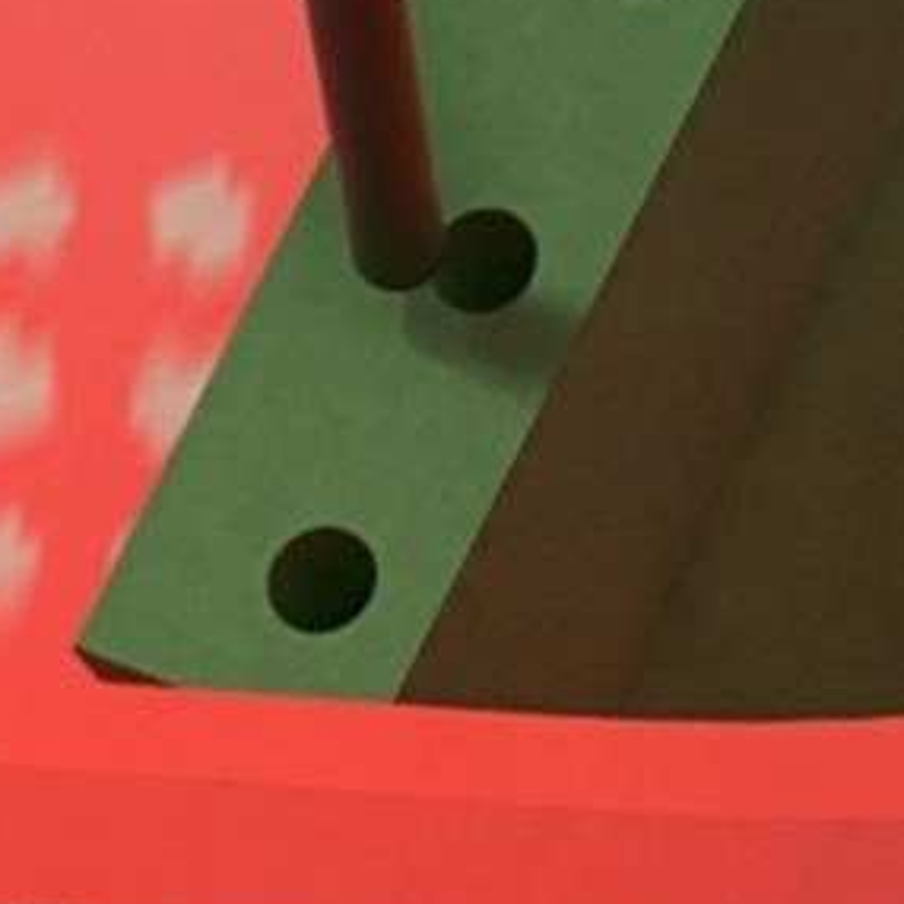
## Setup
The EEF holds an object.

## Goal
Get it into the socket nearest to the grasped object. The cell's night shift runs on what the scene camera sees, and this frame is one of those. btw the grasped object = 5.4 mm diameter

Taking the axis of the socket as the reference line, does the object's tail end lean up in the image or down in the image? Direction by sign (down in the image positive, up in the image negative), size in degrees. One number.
-1
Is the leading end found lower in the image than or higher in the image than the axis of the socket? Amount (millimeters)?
1.3 mm lower
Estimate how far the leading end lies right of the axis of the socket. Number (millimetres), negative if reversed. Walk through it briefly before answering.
Leading end at (399, 250), socket at (482, 260)
Gap along the axis ≈ 5.9 mm
Pushed straight in, it lands at (428, 290)
Its miss has a component of 55.0 px left
Scale that way ≈ 17.51 px/mm
Offset = 55.0 / 17.51 = 3.1 mm
Answer: -3.1
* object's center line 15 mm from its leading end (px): (379, 133)
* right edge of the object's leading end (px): (448, 247)
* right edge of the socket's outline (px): (537, 253)
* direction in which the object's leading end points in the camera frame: [0.12, 0.41, 0.90]
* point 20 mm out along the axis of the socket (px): (382, 120)
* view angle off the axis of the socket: 28°
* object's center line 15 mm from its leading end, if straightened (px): (322, 144)
